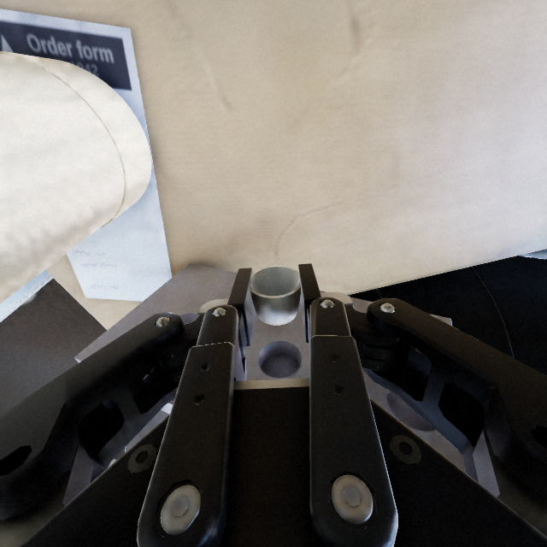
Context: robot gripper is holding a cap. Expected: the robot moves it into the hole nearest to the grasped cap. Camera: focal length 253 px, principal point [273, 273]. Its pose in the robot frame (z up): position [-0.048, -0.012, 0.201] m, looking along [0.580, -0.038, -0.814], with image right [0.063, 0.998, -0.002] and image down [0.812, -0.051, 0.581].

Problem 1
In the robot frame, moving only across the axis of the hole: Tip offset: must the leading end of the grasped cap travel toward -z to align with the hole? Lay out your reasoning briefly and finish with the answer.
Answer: Move to the right ≈ -0.6 mm, along [0.00, 1.00, -0.05]
Move further from the camera ≈ -5.6 mm, along [0.00, -0.05, -1.00]
z: -0.6 × -0.05 + -5.6 × -1.0 = 5.6 mm
Final answer: no
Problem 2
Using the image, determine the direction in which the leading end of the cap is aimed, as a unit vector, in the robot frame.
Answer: [1.00, 0.00, 0.02]
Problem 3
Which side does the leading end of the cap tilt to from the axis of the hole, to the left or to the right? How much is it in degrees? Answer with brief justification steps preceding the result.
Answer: Leading end at [277, 311]
20 mm back along its center line: [274, 280]
If it were straight, that would be at [274, 281]
The difference has a component of 0.0 px to the right
At about 2.08 px/mm, that's 0.0 / 2.08 = 0.0 mm
Its tail end leans asin(0.0 / 20) = 0° that way
Final answer: 0°
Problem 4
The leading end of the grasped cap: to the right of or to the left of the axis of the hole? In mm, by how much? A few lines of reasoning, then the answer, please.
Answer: Leading end at [277, 311], hole at [279, 358]
Gap along the axis ≈ 32.0 mm
Pushed straight in, it lands at [280, 350]
Its miss has a component of 1.0 px to the right
Scale that way ≈ 1.69 px/mm
Offset = 1.0 / 1.69 = 0.6 mm
Final answer: 0.6 mm right
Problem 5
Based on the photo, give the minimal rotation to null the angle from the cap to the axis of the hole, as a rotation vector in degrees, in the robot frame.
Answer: [0, 1, 0]
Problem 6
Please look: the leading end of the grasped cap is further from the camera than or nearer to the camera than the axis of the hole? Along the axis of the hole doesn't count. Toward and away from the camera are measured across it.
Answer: further
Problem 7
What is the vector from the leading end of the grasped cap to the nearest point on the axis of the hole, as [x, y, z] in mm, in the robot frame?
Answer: [0.0, -0.3, 5.7]
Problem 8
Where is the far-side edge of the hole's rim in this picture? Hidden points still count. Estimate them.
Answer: [278, 340]
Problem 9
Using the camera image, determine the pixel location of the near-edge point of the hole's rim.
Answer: [281, 378]
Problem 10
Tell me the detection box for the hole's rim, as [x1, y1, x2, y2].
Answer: [258, 340, 301, 378]
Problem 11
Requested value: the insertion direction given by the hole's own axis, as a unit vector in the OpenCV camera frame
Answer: [0.06, 0.81, 0.58]
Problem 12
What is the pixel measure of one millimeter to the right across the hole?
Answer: 1.7
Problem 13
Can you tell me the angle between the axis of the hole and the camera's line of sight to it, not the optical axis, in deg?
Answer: 36
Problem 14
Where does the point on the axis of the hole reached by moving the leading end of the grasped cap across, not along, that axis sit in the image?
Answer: [276, 319]
